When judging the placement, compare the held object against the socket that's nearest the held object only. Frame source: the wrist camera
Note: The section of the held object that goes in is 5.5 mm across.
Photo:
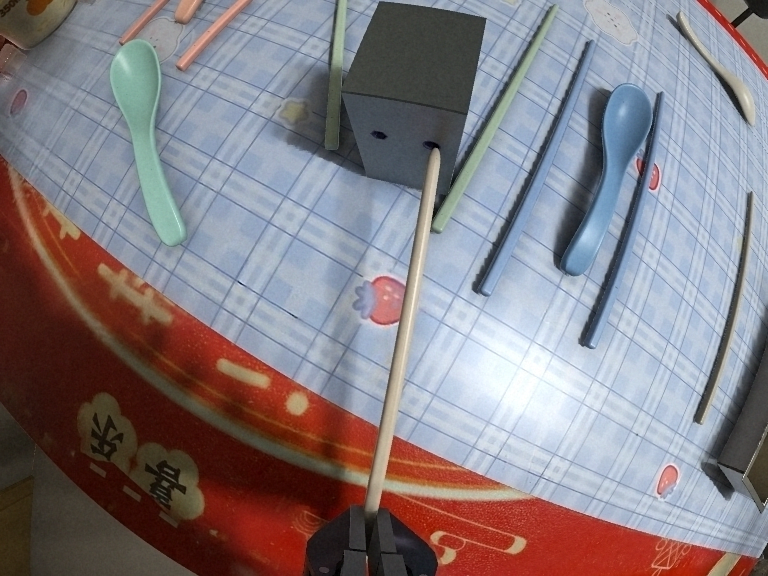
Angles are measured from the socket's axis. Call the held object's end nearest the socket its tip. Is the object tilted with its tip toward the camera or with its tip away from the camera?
It's tilted 7° with its tip toward the camera.

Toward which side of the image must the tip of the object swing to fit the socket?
Right

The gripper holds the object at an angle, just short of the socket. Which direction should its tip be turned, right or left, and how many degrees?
Right, 5 degrees

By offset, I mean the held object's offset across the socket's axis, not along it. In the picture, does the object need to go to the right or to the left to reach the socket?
It needs to go to the left.

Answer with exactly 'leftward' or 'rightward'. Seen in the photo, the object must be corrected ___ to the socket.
leftward

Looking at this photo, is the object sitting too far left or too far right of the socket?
It's sitting too far right.
